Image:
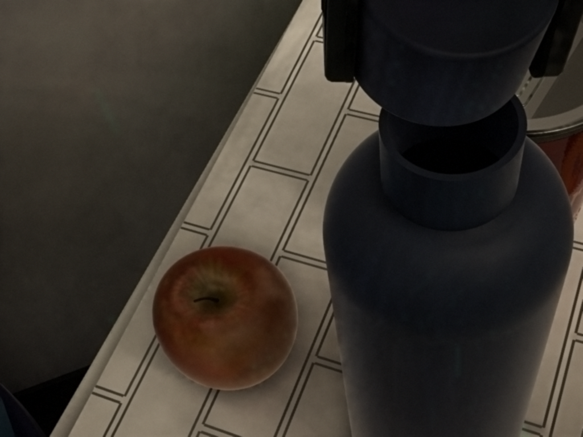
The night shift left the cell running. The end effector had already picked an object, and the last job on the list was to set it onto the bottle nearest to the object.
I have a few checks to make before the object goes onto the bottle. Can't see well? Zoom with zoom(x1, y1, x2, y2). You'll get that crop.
zoom(263, 0, 583, 320)
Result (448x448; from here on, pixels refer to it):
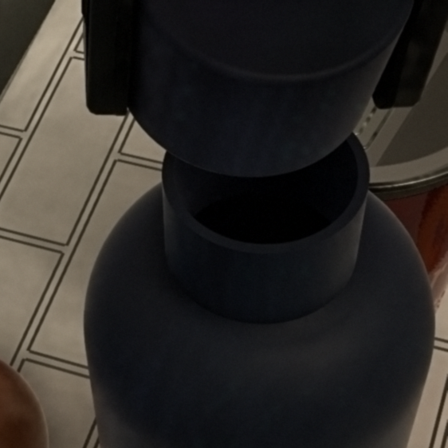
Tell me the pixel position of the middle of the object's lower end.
x=242, y=67
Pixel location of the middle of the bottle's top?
x=264, y=170
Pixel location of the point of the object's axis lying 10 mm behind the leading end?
x=252, y=32
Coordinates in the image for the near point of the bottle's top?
x=261, y=254
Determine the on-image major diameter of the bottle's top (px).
209 px
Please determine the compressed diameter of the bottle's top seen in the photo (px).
158 px
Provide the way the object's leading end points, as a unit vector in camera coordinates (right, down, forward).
[-0.01, 0.39, 0.92]
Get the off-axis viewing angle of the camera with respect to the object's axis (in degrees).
35°
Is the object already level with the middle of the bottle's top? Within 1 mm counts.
no
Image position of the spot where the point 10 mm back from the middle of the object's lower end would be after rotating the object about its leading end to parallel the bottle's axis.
x=243, y=22
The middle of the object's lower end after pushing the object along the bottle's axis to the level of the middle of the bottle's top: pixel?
x=239, y=151
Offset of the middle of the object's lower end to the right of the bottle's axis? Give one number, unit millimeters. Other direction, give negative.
-4.6
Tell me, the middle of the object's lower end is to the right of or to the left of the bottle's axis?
left
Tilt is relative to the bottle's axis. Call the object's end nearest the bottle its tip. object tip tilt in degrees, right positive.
-8
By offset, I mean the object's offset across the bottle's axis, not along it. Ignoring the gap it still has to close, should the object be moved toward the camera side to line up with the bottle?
Yes
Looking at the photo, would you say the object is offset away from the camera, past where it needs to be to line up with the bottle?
Yes
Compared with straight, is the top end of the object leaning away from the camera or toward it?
Toward
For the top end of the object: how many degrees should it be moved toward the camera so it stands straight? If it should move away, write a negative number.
-10°
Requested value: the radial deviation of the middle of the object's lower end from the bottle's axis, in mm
6.3 mm
